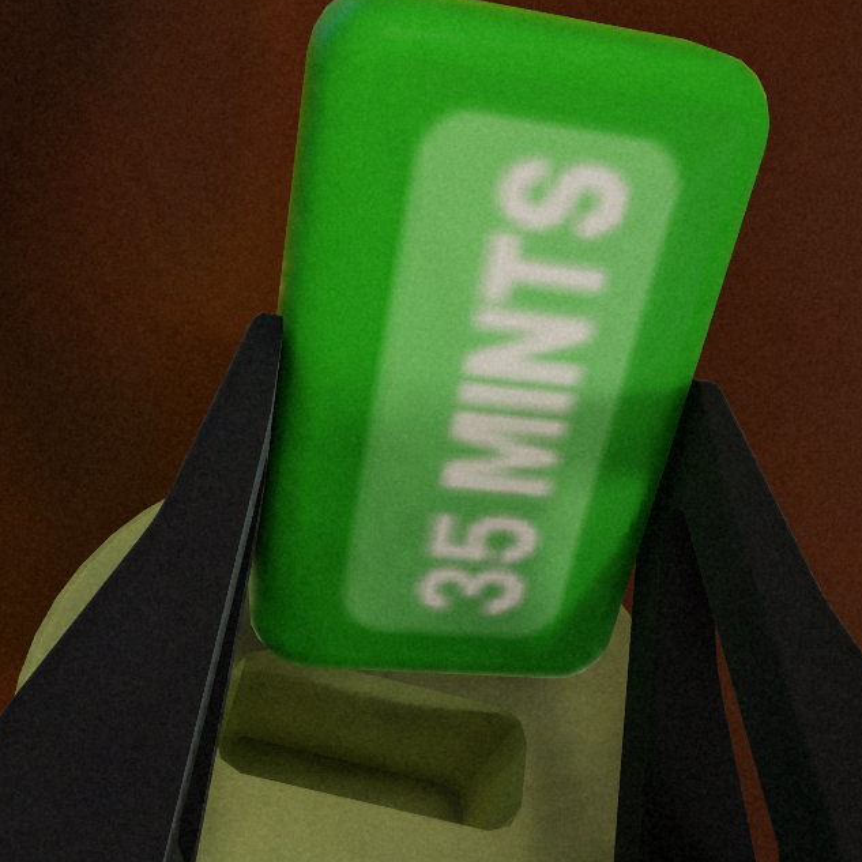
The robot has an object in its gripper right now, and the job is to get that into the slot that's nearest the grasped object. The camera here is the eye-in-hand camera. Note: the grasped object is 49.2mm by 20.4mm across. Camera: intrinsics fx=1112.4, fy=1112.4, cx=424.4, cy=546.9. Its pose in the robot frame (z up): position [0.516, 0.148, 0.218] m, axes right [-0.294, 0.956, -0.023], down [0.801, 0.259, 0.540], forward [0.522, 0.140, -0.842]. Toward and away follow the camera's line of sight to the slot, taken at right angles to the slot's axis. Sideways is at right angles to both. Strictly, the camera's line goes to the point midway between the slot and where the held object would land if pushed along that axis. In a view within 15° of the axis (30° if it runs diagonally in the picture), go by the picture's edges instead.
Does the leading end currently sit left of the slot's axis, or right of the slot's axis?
left

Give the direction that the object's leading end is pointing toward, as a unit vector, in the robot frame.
[0.99, 0.12, 0.05]

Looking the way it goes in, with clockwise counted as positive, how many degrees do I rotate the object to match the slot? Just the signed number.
+11

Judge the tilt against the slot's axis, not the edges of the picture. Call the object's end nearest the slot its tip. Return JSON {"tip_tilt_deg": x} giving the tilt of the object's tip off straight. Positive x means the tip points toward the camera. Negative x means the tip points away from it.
{"tip_tilt_deg": 23}

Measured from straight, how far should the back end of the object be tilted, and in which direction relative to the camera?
23°, toward the camera

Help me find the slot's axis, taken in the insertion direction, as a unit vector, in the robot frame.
[0.92, 0.00, -0.39]

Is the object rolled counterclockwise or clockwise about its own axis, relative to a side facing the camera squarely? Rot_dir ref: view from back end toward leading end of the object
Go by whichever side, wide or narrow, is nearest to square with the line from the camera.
counterclockwise

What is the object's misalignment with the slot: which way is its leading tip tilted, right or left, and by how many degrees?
Right, 15 degrees
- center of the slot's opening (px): (377, 738)
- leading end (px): (421, 643)
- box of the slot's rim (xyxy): [207, 642, 529, 838]
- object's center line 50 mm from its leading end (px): (495, 296)
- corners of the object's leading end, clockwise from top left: (264, 599), (550, 616), (582, 688), (269, 675)
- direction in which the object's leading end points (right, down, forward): [-0.18, 0.86, 0.49]
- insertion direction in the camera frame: [-0.26, 0.52, 0.81]
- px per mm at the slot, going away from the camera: 5.6
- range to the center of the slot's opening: 18.5 cm
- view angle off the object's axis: 56°
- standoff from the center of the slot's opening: 33.4 mm
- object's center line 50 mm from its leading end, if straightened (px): (546, 422)
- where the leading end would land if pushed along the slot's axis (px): (368, 736)
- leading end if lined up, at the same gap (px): (431, 646)
